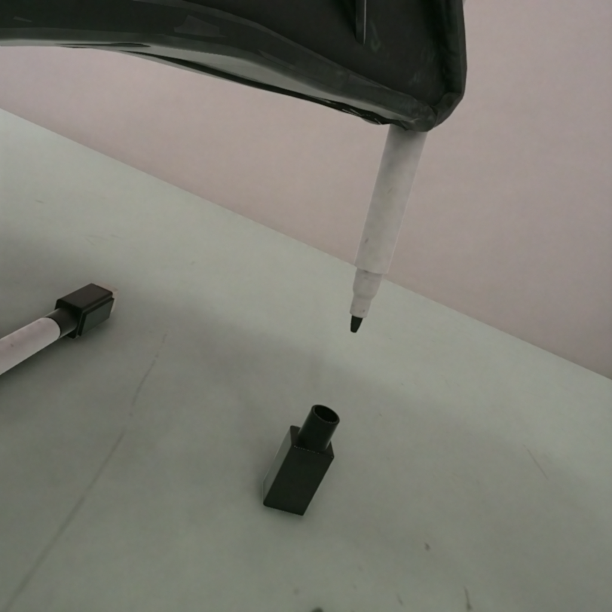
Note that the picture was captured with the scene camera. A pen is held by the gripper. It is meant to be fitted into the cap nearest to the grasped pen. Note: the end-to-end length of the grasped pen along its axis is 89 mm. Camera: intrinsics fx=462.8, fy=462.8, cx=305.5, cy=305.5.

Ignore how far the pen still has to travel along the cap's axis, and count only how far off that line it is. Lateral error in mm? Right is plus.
-3.4 mm

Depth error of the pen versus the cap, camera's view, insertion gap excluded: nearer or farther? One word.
nearer

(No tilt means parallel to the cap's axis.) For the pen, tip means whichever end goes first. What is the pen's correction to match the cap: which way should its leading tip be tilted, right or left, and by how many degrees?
Left, 10 degrees

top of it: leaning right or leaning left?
left

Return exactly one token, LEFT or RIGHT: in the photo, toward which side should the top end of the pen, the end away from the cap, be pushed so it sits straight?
RIGHT
